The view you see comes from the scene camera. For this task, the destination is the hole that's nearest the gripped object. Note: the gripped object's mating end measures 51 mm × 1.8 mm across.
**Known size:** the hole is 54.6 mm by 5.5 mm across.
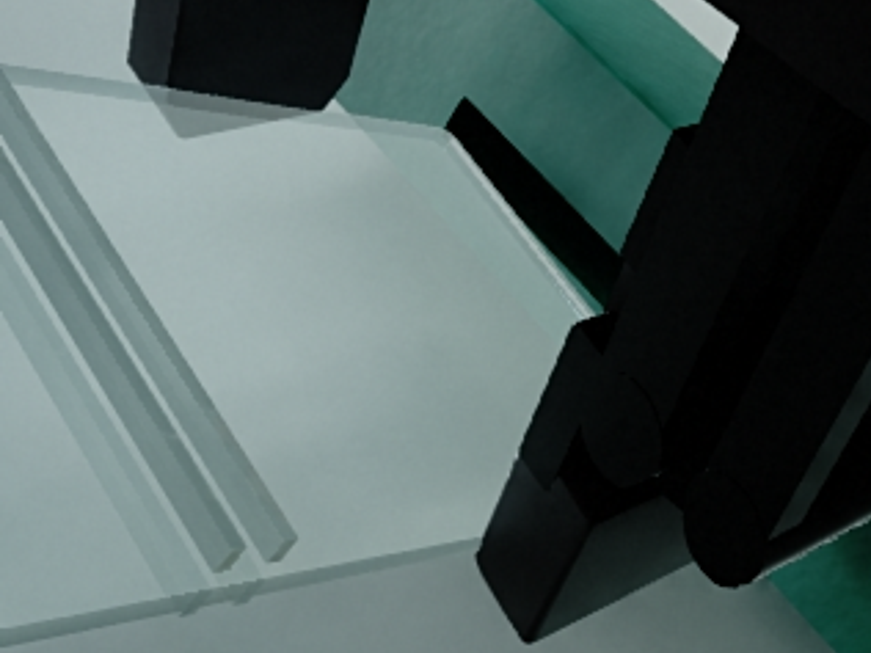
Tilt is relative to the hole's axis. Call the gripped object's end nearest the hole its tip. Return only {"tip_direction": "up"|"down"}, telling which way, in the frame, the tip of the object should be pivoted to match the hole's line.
{"tip_direction": "up"}
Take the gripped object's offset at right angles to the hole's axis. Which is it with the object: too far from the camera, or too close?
Too close to the camera, 1 mm.
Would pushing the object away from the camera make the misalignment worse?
No
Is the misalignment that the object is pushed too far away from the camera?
No
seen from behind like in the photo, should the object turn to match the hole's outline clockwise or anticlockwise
anticlockwise
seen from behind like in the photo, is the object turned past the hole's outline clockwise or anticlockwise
clockwise
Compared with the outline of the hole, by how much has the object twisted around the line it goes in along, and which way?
Clockwise, 5°.
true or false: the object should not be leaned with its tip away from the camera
true
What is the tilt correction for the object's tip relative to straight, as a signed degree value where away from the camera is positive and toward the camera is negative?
-3°
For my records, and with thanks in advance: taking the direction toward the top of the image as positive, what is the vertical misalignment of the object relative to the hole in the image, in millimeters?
-3 mm
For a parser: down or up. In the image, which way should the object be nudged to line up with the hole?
up
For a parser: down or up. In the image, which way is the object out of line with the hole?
down
